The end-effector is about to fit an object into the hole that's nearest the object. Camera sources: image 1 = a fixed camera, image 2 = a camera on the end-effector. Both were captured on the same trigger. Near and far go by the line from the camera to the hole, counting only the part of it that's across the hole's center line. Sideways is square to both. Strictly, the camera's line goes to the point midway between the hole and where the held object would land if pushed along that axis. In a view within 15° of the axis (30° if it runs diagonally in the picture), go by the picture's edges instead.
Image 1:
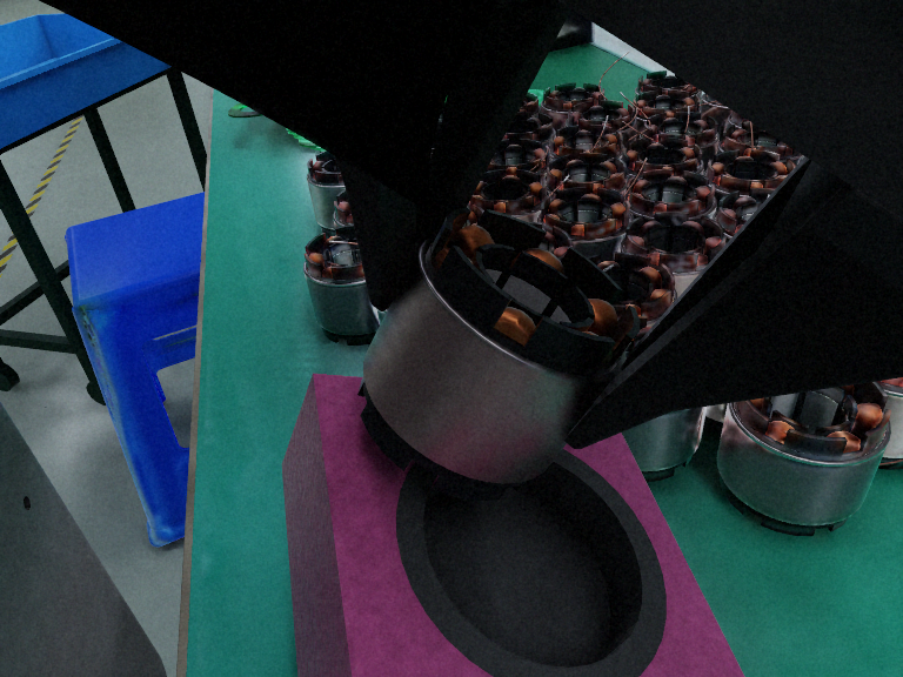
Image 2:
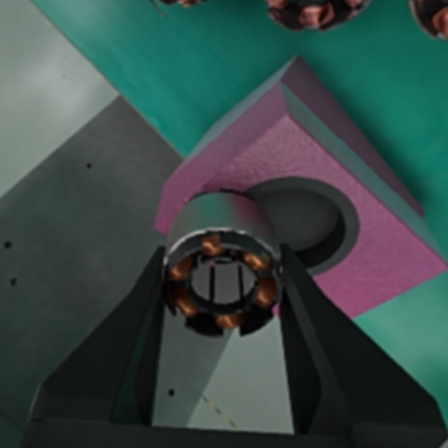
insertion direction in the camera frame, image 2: [0.11, -0.54, 0.84]
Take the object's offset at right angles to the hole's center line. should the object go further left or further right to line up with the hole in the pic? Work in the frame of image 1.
further right
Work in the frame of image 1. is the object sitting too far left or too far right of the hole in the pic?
too far left
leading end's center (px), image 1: (446, 424)
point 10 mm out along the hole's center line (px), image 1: (558, 517)
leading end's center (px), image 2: (221, 230)
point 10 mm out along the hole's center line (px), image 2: (291, 248)
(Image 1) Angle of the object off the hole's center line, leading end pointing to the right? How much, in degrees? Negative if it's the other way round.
-1
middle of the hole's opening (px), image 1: (535, 544)
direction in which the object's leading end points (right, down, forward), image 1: [-0.44, 0.75, 0.49]
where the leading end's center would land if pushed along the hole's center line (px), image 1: (436, 443)
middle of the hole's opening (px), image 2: (288, 232)
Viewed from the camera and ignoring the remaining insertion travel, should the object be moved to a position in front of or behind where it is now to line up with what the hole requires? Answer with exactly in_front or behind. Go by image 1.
in_front
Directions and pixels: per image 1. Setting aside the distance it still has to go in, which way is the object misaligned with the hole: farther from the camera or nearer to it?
Farther
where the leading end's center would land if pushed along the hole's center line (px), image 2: (222, 221)
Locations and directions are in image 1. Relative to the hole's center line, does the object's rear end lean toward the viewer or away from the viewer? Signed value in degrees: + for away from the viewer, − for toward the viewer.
+9
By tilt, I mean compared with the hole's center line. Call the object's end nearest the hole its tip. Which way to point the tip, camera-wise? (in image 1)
Away from the camera.
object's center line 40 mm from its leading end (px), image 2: (221, 291)
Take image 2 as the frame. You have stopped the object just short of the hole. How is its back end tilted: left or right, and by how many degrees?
Right, 2°
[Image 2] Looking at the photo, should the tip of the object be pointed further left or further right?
It should be pointed further right.
